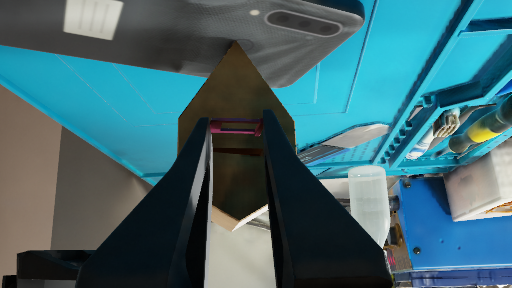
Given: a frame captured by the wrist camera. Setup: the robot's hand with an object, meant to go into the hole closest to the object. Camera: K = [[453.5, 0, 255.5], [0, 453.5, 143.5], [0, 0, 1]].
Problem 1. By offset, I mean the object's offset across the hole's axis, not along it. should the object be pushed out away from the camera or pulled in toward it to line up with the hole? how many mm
pulled in toward the camera, 2.6 mm

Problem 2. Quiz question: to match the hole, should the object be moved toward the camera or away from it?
Toward it

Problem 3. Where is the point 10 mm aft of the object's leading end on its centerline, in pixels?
(237, 123)

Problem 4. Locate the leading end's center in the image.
(234, 133)

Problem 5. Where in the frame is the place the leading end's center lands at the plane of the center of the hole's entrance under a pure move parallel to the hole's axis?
(230, 142)

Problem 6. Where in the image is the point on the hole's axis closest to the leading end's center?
(242, 143)

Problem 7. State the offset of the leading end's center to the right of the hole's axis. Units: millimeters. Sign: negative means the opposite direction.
-4.0

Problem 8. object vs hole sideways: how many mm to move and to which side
4.0 mm, right

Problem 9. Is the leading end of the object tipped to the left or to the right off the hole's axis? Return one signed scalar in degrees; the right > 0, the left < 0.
-0.3

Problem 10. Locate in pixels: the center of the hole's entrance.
(238, 152)
